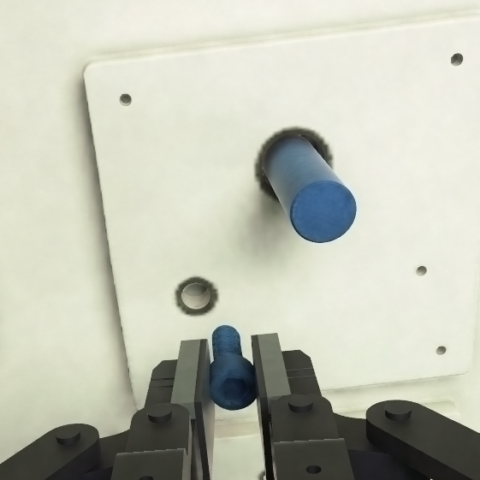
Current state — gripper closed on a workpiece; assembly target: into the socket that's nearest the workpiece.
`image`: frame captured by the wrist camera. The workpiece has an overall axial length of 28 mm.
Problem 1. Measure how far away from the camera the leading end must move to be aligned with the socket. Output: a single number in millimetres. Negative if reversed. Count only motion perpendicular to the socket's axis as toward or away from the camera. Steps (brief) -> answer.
Leading end at (225, 337), socket at (196, 296)
Gap along the axis ≈ 23.2 mm
Pushed straight in, it lands at (218, 301)
Its miss has a component of 8.6 px away from the camera
Scale that way ≈ 2.93 px/mm
Offset = 8.6 / 2.93 = 2.9 mm
Answer: -2.9
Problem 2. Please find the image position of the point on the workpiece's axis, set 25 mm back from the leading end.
(233, 384)
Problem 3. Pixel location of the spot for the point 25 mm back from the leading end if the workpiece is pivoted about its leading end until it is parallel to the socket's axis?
(235, 384)
